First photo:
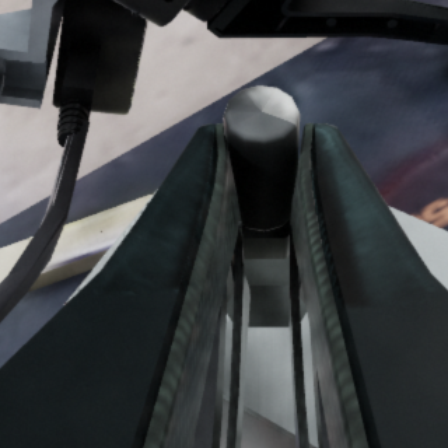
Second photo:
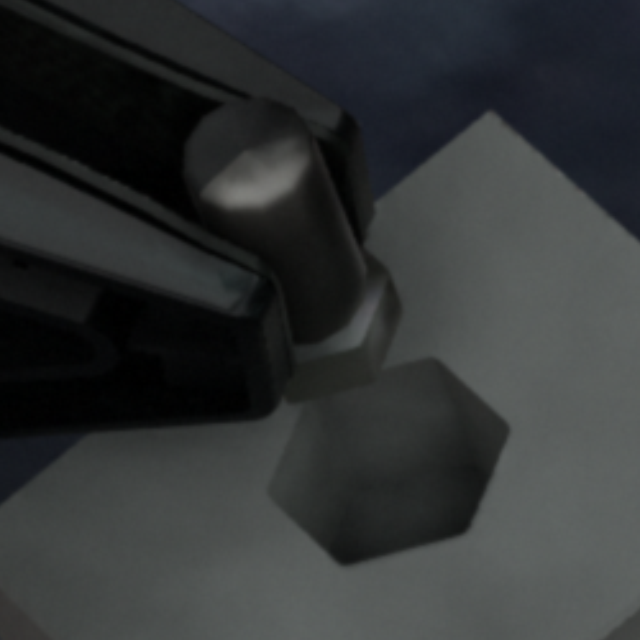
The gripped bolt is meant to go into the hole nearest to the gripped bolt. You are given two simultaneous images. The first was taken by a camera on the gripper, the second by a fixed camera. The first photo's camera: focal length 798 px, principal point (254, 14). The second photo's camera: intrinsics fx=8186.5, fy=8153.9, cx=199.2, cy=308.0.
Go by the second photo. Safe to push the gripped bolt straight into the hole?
Yes. It's lined up and straight, so slide it straight in.
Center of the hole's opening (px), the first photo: (265, 279)
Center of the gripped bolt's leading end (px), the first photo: (262, 229)
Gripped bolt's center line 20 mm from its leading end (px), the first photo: (263, 133)
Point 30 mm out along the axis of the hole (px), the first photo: (261, 148)
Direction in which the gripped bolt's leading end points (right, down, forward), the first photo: [0.00, 0.75, 0.66]
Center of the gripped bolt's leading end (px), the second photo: (324, 340)
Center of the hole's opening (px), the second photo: (388, 460)
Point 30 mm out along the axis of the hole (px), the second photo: (297, 224)
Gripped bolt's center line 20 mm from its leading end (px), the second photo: (255, 182)
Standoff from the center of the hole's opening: 14.9 mm
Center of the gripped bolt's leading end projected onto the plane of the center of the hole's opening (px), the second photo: (368, 455)
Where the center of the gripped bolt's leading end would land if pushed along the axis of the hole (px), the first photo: (264, 288)
